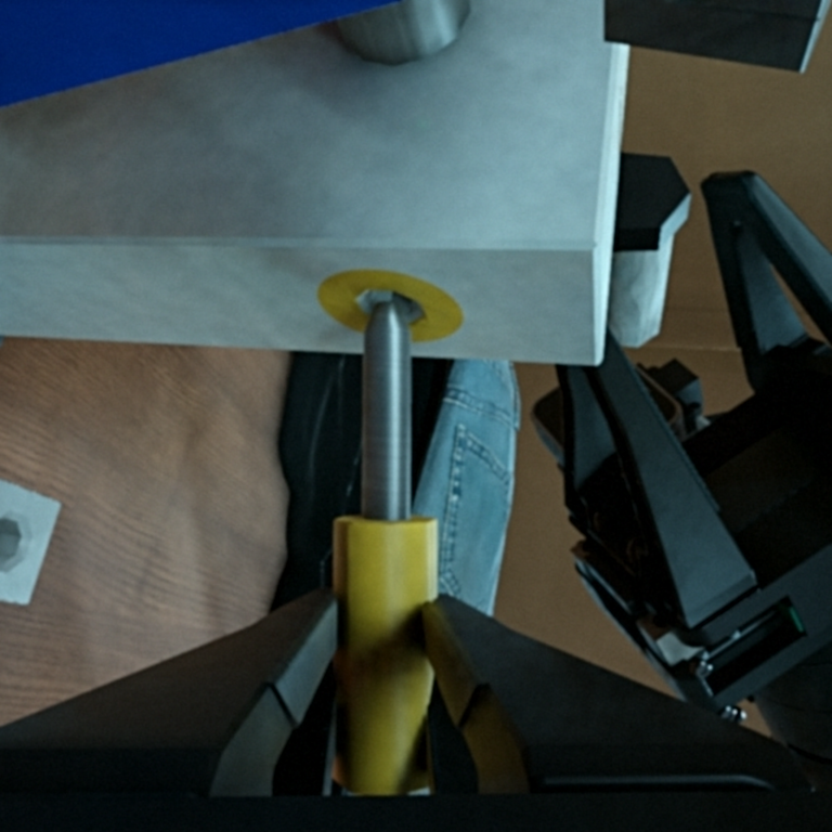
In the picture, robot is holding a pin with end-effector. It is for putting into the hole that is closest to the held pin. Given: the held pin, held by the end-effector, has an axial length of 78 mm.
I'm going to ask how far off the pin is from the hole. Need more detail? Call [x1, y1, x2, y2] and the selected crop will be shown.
[250, 180, 510, 440]
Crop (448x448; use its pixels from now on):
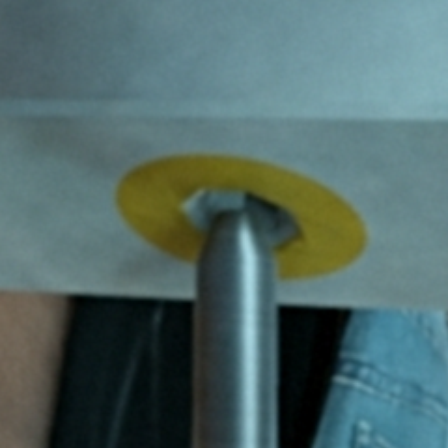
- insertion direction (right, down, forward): [0.16, -0.93, 0.32]
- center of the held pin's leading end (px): (236, 211)
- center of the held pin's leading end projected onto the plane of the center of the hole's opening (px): (238, 199)
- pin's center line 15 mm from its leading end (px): (235, 364)

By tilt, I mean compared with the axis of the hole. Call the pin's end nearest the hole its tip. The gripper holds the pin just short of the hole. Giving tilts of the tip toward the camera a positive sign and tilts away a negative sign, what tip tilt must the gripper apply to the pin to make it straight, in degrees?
-15°

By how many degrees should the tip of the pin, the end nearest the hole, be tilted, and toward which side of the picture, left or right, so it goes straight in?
10° to the right
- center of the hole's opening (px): (241, 221)
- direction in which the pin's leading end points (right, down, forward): [0.00, -1.00, 0.05]

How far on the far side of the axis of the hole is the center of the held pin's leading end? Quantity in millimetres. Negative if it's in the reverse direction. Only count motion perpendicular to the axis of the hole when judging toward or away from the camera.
-4.6

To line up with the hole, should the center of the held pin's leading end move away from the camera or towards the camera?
away
